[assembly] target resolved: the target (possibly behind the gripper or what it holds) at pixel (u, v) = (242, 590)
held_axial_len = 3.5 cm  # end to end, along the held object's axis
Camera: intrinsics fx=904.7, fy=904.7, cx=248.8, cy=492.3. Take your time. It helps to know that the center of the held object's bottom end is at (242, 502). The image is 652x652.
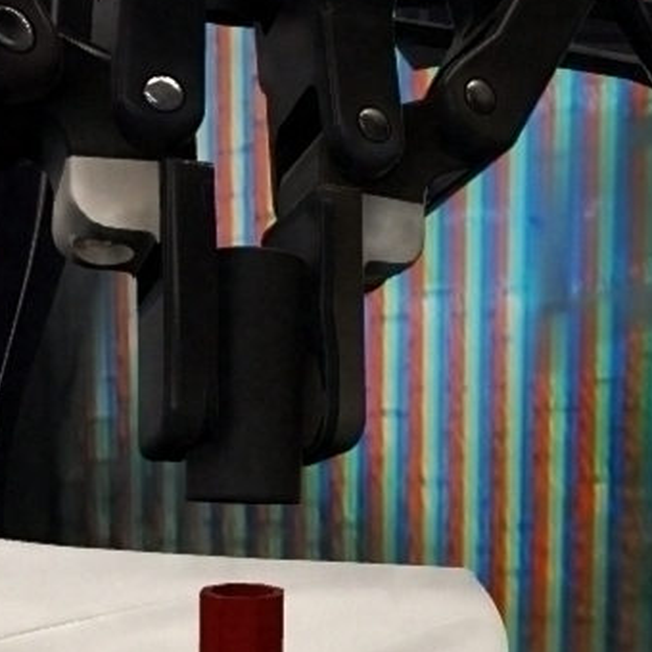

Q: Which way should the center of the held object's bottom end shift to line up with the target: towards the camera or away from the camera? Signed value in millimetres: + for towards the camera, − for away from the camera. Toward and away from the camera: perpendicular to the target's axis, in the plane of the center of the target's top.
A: +0.4
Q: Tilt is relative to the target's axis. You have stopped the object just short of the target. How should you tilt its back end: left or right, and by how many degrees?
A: Left, 2°
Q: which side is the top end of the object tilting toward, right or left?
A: right
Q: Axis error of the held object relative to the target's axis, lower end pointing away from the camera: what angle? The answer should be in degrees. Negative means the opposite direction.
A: -7
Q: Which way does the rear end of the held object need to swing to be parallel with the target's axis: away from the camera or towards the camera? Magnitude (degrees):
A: Towards, 7°
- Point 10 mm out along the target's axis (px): (242, 521)
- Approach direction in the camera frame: [0.00, 1.00, 0.08]
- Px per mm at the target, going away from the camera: 1.3
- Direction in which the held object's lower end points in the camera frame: [-0.03, 1.00, -0.05]
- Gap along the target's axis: 12.7 mm
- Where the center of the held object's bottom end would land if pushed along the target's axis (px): (242, 589)
